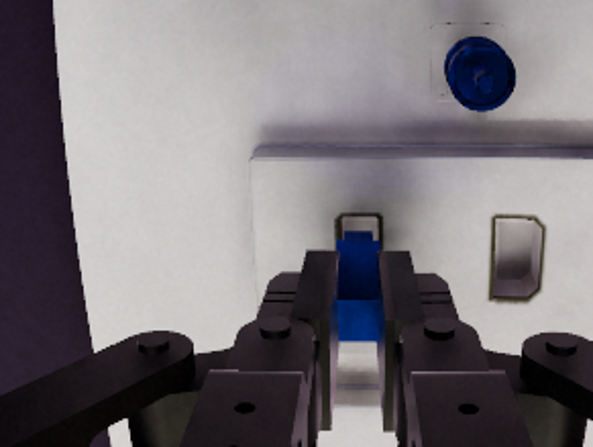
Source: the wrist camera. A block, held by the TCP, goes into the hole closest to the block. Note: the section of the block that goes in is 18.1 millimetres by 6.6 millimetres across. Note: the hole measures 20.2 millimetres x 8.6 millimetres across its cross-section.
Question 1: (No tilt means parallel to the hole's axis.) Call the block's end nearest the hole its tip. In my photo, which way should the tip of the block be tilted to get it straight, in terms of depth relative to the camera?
Away from the camera
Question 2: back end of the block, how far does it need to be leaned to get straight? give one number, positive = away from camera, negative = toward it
-2°
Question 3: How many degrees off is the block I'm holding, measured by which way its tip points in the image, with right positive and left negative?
-4°
